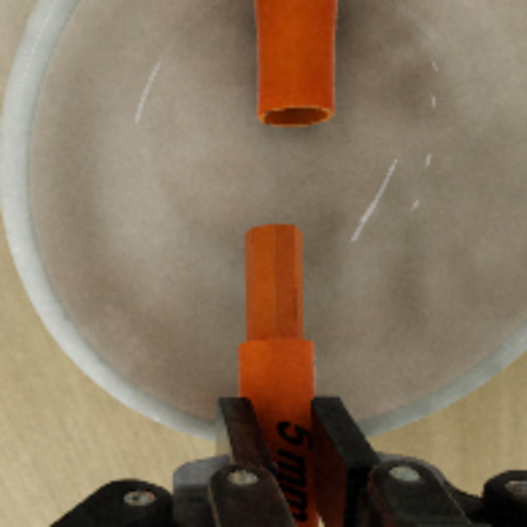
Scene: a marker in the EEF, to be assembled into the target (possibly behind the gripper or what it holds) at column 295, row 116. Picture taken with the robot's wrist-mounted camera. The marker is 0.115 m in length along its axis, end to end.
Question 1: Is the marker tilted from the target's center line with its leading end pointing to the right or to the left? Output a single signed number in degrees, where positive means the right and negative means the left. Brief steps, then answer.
Leading end at (272, 232)
50 mm back along its center line: (277, 441)
If it were straight, that would be at (273, 439)
The difference has a component of 4.9 px to the right
At about 4.18 px/mm, that's 4.9 / 4.18 = 1.2 mm
Its tail end leans asin(1.2 / 50) = 1° that way, so its leading end points to the left
Answer: -1
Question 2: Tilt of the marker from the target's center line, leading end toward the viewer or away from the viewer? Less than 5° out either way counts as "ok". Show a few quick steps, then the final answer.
If it were straight, the marker would be seen about 83° from end-on
It's seen about 72° from end-on
Its tail end leans 83 - 72 = 11° toward the viewer, so its leading end points away from the viewer
Answer: Away
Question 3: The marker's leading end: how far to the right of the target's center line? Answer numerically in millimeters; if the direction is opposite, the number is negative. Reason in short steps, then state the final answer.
Leading end at (272, 232), target at (295, 116)
Gap along the axis ≈ 25.7 mm
Pushed straight in, it lands at (272, 120)
Its miss has a component of 23.2 px to the left
Scale that way ≈ 4.35 px/mm
Offset = 23.2 / 4.35 = 5.3 mm
Answer: -5.3
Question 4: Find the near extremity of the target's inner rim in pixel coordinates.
(296, 107)
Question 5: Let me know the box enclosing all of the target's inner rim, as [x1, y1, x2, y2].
[263, 107, 328, 125]
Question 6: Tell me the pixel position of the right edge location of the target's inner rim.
(329, 114)
